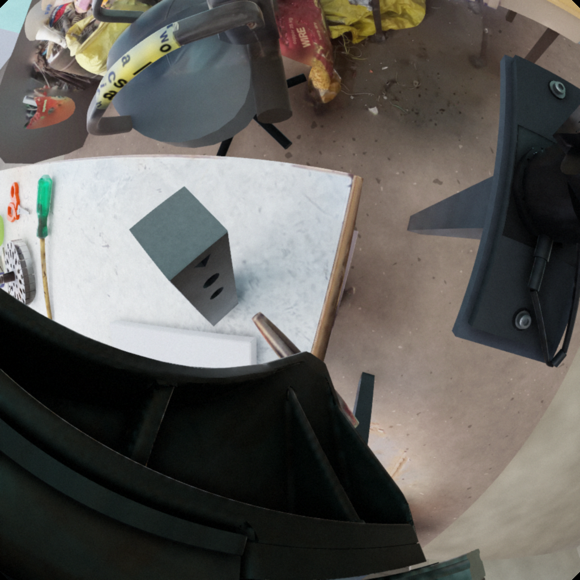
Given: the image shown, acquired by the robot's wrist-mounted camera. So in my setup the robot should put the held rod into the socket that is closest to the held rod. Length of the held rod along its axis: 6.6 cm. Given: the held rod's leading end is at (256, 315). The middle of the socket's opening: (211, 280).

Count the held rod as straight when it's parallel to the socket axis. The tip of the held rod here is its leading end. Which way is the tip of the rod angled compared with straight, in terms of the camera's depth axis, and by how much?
Away from the camera, 5°

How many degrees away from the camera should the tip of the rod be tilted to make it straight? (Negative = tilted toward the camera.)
-5°

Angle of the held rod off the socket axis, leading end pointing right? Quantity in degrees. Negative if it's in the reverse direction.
3

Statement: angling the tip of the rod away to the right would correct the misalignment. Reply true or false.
false

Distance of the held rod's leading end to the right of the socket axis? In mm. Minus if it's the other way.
4.0

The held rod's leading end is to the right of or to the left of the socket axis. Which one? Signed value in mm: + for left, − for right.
-4.0

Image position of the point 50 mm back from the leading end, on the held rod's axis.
(332, 401)

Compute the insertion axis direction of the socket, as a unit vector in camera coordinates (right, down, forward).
[-0.70, -0.71, 0.08]

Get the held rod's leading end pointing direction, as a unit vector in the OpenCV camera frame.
[-0.66, -0.73, 0.17]

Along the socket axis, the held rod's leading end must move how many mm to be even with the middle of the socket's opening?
25.9 mm

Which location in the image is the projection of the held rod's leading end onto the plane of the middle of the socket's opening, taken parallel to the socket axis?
(216, 273)
